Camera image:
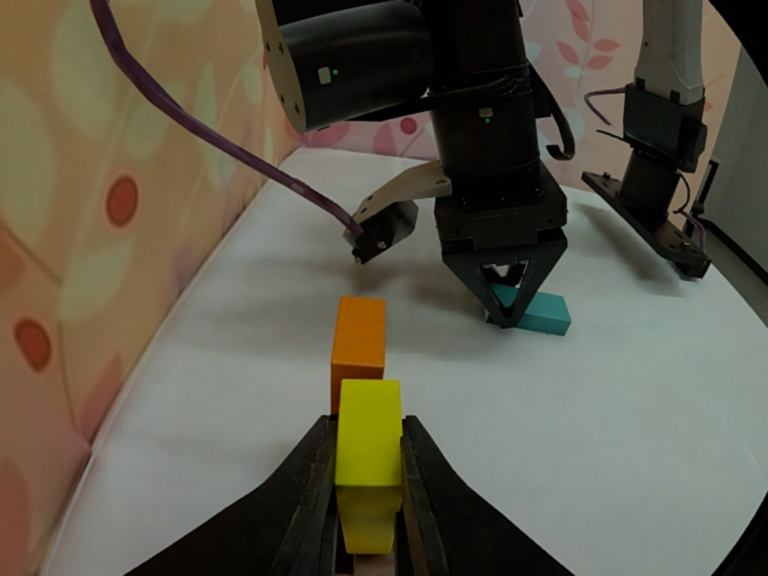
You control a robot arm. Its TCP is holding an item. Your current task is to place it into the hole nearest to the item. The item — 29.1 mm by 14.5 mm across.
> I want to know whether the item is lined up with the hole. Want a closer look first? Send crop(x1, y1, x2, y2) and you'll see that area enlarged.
crop(280, 366, 490, 576)
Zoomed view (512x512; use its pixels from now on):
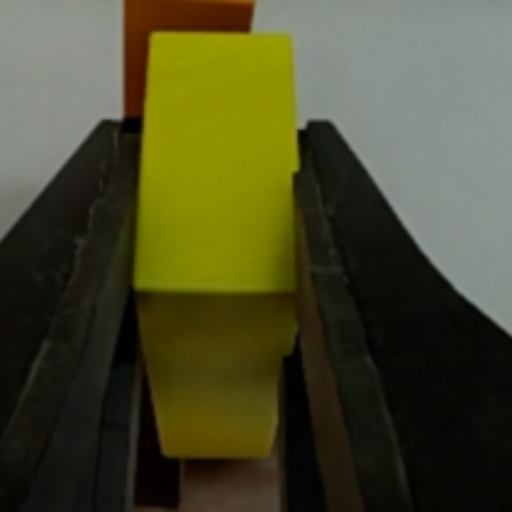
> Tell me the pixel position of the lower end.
(216, 365)
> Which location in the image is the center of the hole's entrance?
(131, 407)
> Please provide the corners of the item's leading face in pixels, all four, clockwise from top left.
(168, 276), (264, 277), (269, 458), (162, 457)
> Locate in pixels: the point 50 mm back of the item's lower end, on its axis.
(219, 198)
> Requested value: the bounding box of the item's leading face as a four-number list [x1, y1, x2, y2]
[162, 276, 269, 458]
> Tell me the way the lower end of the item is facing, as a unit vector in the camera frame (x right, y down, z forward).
[-0.04, 0.81, 0.59]
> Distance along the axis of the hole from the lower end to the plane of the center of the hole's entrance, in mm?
3.2 mm
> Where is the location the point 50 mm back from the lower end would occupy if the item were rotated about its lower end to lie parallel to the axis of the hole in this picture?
(251, 205)
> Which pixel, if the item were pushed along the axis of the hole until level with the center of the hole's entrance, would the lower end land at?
(214, 371)
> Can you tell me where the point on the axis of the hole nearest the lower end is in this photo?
(131, 401)
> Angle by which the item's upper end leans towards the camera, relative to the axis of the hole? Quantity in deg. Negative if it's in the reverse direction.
-1
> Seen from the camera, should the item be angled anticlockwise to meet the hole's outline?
No
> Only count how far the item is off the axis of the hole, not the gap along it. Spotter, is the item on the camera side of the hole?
No
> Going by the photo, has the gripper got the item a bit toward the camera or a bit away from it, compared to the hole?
A bit away from the camera, 7.1 mm.
